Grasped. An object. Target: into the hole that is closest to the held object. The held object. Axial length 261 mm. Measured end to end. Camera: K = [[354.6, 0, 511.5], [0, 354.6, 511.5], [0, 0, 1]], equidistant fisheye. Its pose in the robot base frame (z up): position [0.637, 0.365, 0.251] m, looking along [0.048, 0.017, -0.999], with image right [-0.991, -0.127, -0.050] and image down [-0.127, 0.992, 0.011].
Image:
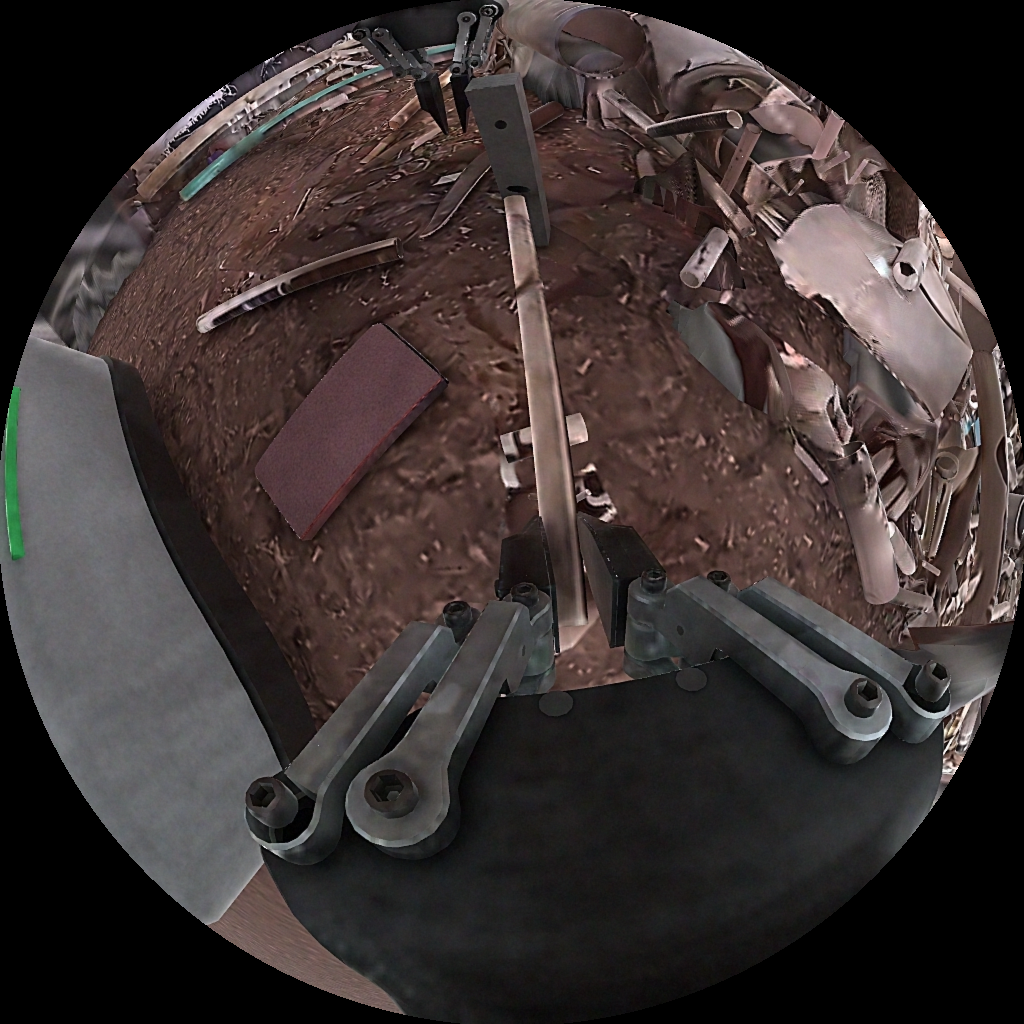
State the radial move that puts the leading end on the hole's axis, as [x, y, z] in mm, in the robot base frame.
[-1.8, 0.0, -0.2]

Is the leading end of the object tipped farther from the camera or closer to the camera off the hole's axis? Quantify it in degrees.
Farther, 16°

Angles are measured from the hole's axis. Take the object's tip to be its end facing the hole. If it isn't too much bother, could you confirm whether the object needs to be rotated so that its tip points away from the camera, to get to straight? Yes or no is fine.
No

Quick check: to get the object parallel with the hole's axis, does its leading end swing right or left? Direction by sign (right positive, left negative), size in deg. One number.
9

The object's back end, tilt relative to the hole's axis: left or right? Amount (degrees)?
Right, 9°

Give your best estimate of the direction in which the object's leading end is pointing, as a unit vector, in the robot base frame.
[0.20, -0.95, -0.23]
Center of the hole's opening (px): (518, 189)
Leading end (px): (513, 197)
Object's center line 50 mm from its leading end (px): (520, 231)
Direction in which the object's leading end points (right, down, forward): [-0.07, -0.97, 0.22]
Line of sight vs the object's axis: 27°
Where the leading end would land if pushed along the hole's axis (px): (515, 188)
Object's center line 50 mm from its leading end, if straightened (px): (503, 245)
